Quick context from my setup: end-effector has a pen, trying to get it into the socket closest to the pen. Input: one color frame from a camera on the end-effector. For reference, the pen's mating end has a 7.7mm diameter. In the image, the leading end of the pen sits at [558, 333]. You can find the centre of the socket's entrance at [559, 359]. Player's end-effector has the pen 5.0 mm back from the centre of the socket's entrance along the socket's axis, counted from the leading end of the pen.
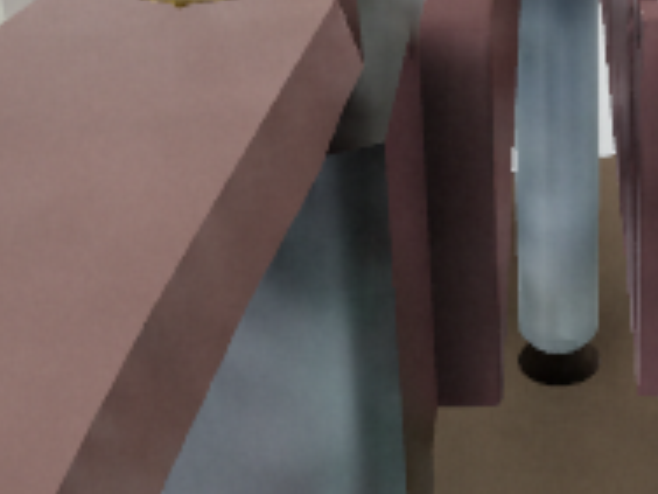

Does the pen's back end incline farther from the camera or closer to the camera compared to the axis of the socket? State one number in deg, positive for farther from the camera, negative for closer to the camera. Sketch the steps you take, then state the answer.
If it were straight, the pen would be seen about 55° from end-on
It's seen about 50° from end-on
Its back end leans 55 - 50 = 5° closer to the camera, so its leading end points farther from the camera
=> -5
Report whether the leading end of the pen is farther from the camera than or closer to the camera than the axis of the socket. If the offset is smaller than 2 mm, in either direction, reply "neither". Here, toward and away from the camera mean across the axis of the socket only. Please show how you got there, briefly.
Leading end at [558, 333], socket at [559, 359]
Gap along the axis ≈ 5.0 mm
Pushed straight in, it lands at [558, 375]
Its miss has a component of 15.4 px closer to the camera
Scale that way ≈ 6.22 px/mm
Offset = 15.4 / 6.22 = 2.5 mm
=> Closer
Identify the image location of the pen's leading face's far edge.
[558, 307]
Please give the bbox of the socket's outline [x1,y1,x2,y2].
[517, 334, 600, 386]
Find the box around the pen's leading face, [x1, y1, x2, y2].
[519, 307, 598, 359]
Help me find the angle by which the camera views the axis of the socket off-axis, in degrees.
53 degrees
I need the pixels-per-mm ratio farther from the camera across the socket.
6.1
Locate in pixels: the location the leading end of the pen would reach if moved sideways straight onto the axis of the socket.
[559, 318]
